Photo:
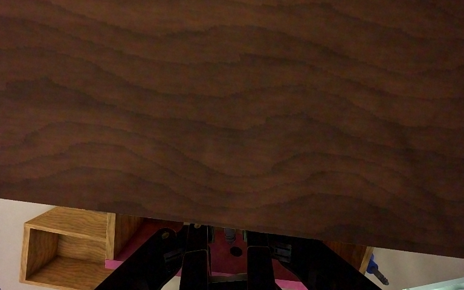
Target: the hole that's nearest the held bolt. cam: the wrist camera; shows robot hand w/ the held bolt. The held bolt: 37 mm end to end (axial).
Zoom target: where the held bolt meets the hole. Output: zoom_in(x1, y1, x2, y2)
zoom_in(190, 180, 290, 280)
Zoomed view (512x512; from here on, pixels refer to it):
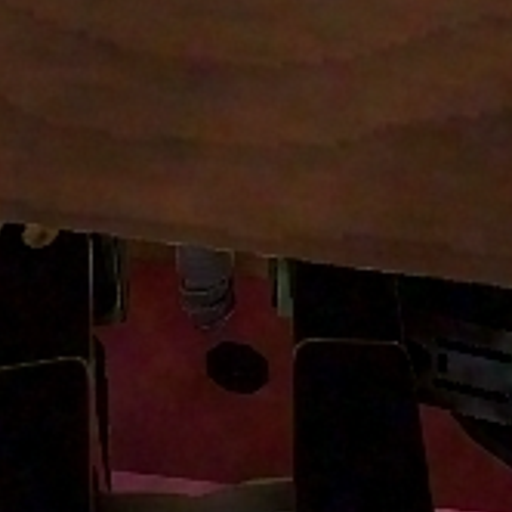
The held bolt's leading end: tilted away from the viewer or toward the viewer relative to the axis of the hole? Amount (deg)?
Away, 3 degrees
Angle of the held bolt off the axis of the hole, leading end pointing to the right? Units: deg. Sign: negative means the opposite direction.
13
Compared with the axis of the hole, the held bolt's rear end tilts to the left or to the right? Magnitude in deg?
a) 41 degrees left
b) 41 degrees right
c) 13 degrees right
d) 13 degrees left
d
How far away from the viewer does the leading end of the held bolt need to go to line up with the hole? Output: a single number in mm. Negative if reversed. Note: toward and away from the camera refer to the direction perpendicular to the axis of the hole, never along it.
3.2
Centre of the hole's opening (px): [237, 363]
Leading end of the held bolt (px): [209, 322]
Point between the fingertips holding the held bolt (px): [194, 92]
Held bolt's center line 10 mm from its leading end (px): [205, 271]
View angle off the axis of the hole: 50 degrees
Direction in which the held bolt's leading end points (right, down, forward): [0.06, 0.98, 0.18]
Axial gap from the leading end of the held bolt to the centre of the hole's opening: 9.1 mm
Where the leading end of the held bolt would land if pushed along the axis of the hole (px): [201, 367]
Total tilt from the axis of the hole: 13 degrees
